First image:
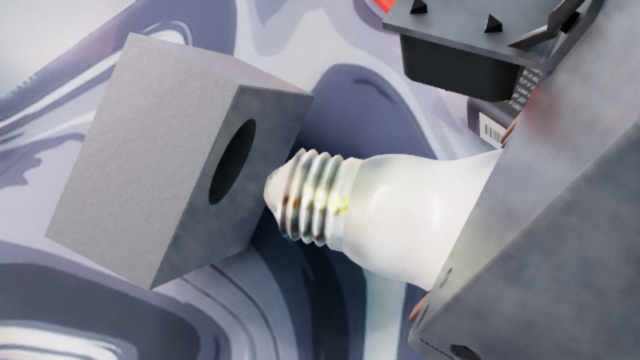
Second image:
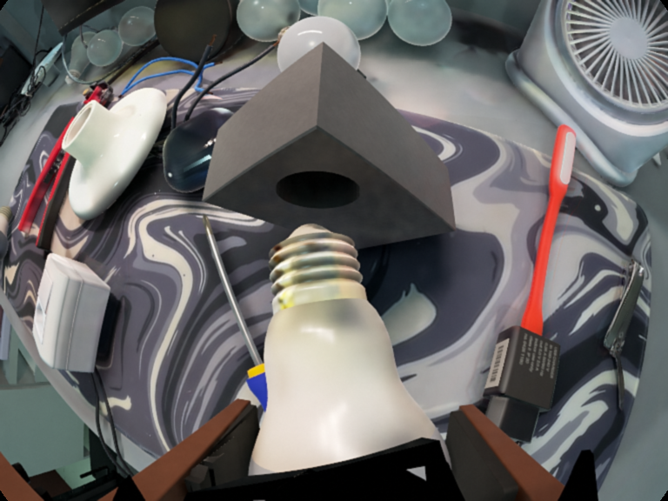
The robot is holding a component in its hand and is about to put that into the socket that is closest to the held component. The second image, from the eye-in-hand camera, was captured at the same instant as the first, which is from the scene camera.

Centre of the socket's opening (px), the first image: (232, 162)
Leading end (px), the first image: (267, 186)
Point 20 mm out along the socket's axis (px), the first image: (295, 192)
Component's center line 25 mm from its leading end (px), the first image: (354, 206)
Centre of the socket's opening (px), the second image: (317, 192)
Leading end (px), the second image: (308, 229)
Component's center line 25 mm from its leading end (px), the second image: (320, 311)
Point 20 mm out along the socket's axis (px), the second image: (315, 253)
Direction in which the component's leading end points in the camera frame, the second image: [-0.16, -0.91, 0.37]
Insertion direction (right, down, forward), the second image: [0.02, -0.97, 0.24]
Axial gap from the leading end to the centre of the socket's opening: 12.4 mm
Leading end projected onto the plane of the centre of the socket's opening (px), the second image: (310, 192)
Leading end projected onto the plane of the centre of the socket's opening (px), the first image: (228, 167)
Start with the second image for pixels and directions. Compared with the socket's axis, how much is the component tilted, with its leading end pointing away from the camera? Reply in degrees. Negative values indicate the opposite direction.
9
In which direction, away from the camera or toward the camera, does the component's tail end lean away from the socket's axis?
Toward
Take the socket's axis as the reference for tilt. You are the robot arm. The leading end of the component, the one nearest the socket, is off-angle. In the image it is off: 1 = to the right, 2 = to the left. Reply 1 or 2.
2
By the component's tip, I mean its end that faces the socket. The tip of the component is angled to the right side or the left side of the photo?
It is angled to the left side.
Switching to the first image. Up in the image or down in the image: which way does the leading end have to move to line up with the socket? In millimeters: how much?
Up, 1.9 mm
